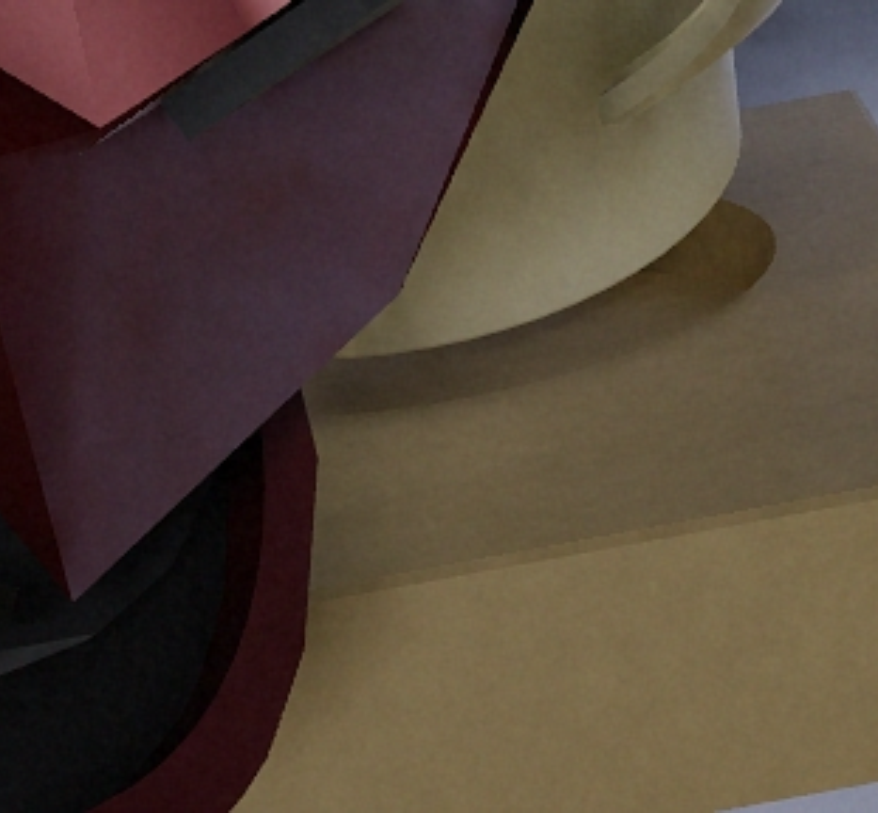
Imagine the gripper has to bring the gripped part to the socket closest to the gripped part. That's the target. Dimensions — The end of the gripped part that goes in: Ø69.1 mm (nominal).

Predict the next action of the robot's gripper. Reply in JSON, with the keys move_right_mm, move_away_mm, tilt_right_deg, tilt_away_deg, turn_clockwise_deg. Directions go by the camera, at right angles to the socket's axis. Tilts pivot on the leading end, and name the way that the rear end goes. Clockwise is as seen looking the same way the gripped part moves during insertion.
{"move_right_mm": -0.2, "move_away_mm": -6.4, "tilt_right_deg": 2, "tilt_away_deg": 13, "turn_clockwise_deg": 0}
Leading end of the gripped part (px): (420, 185)
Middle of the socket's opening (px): (439, 293)
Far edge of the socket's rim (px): (422, 203)
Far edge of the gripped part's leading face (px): (392, 46)
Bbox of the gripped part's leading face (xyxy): [103, 32, 741, 362]
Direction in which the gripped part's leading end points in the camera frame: [0.18, 0.83, 0.52]
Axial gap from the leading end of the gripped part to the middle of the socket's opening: 10 mm
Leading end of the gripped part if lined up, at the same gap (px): (422, 202)
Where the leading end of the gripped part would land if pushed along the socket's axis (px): (437, 275)
